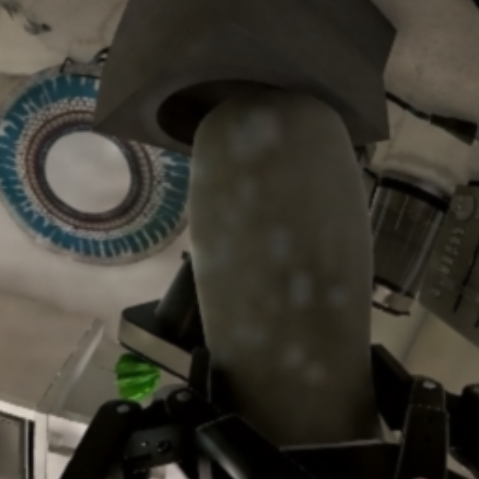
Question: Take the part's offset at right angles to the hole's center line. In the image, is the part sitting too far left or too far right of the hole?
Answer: Right

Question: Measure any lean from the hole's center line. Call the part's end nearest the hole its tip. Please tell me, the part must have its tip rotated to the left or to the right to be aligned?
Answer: To the right.

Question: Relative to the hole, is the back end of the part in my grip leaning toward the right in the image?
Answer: Yes

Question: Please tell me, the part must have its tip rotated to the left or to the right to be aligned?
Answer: To the right.

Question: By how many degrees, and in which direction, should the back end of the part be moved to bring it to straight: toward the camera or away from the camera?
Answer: 14°, away from the camera
